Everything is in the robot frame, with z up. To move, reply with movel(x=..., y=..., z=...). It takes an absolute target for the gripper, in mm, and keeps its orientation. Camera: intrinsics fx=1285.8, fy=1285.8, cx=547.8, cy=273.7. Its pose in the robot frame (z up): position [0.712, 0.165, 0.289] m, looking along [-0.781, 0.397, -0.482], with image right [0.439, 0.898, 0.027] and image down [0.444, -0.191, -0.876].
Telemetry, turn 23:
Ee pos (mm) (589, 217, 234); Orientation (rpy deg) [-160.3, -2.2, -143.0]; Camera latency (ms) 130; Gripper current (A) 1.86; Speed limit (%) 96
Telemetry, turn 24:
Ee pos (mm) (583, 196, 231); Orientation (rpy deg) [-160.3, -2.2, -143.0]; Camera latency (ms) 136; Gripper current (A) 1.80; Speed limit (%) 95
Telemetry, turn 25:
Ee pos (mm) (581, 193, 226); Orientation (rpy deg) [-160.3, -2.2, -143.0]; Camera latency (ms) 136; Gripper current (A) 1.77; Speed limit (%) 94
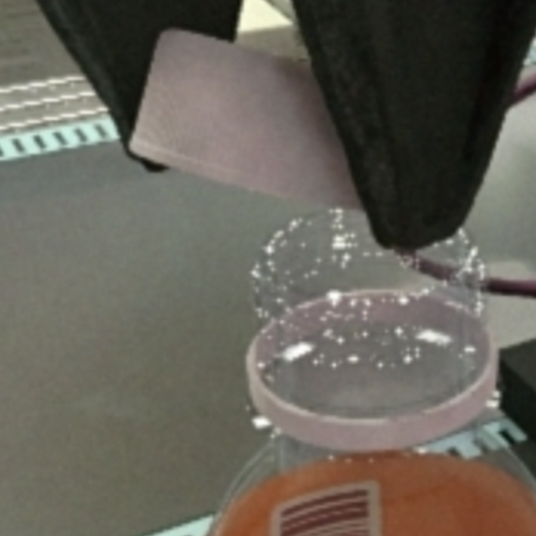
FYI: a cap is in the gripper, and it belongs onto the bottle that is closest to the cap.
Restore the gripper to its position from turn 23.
movel(x=589, y=217, z=234)
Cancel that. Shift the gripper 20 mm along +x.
movel(x=601, y=193, z=226)
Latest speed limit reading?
94%
